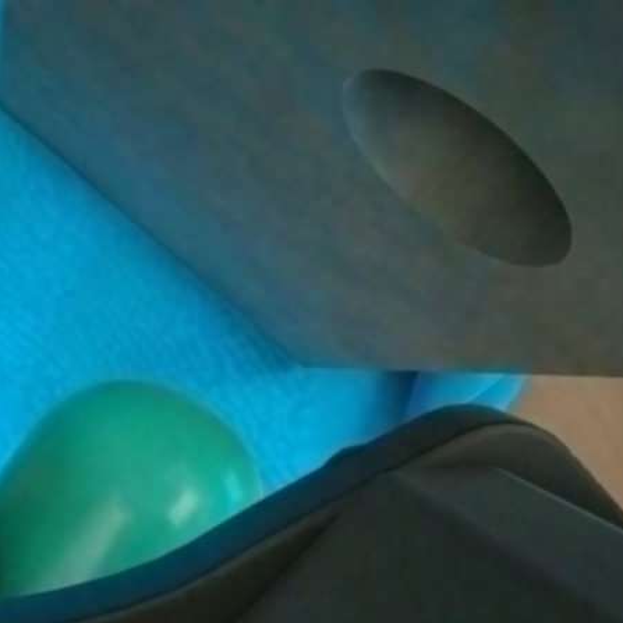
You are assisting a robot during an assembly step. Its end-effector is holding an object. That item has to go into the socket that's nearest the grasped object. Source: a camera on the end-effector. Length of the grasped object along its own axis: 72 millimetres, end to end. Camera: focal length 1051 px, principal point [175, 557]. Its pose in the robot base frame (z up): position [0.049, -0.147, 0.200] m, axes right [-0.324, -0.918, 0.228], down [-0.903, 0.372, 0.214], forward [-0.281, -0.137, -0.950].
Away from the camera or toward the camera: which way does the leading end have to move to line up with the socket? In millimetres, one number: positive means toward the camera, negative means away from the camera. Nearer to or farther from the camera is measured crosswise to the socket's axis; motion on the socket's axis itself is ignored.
0
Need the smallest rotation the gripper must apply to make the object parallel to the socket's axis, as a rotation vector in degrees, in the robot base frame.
[5, 3, 7]
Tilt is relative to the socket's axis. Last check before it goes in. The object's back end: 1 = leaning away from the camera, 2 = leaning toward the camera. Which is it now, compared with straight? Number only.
1
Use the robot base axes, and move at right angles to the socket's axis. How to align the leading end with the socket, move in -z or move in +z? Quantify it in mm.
1 mm +z
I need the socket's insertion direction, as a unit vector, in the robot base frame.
[0.53, -0.85, 0.00]
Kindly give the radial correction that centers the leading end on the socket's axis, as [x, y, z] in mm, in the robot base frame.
[-1.9, -1.2, 0.6]
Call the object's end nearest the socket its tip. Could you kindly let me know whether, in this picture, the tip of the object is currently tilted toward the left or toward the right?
The tip is tilted toward the right.
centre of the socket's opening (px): [452, 174]
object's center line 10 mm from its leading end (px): [143, 504]
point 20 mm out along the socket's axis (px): [307, 363]
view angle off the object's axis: 89°
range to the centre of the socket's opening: 9.8 cm
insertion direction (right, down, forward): [0.61, -0.79, -0.03]
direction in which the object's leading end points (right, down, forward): [0.72, -0.69, -0.10]
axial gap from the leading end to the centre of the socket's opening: 28 mm
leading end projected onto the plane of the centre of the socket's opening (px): [430, 157]
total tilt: 9°
